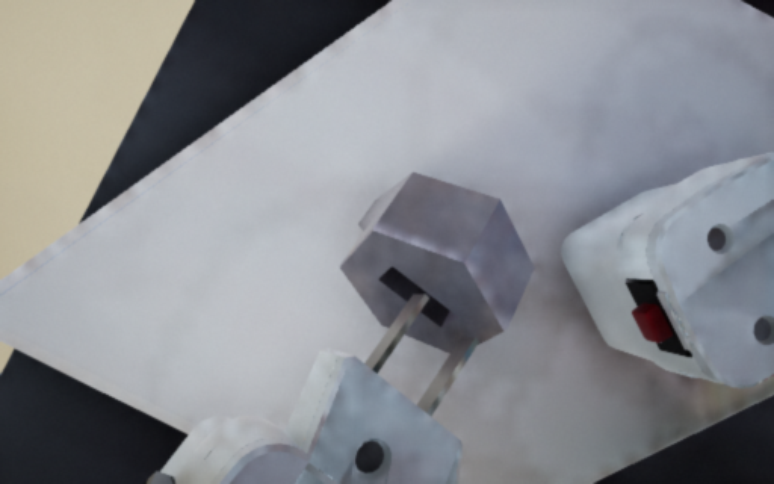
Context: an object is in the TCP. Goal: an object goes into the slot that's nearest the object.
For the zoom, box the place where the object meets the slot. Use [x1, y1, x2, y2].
[200, 104, 580, 484]
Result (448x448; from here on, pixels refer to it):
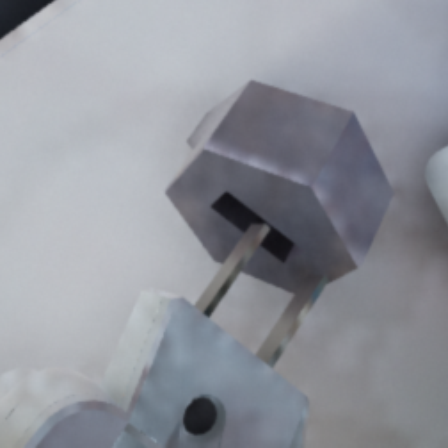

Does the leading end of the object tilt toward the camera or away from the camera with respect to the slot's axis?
Toward

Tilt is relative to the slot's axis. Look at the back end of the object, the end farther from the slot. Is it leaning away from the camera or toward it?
Away
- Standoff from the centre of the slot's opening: 1 mm
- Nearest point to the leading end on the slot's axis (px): (252, 235)
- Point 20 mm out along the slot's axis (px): (195, 332)
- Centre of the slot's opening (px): (256, 228)

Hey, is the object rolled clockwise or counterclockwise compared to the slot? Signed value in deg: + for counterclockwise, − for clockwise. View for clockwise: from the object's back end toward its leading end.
-10
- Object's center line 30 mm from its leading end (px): (174, 423)
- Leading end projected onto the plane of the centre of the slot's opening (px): (294, 244)

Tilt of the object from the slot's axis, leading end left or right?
Right

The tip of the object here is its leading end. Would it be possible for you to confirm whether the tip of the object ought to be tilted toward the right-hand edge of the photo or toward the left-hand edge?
It ought to be tilted toward the left-hand edge.
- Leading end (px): (290, 251)
